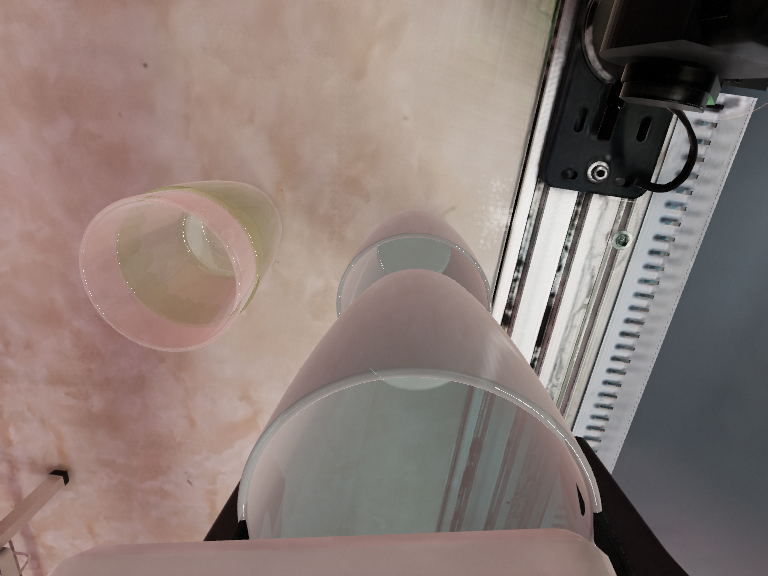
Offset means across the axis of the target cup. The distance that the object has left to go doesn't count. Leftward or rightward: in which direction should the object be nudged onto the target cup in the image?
Leftward
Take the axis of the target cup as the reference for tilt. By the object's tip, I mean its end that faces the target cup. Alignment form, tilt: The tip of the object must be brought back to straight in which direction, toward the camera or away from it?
The tip must be brought back 3° toward the camera.
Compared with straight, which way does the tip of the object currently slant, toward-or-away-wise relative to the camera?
Away from the camera
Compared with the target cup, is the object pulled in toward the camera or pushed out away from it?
Pulled in
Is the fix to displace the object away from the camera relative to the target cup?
Yes
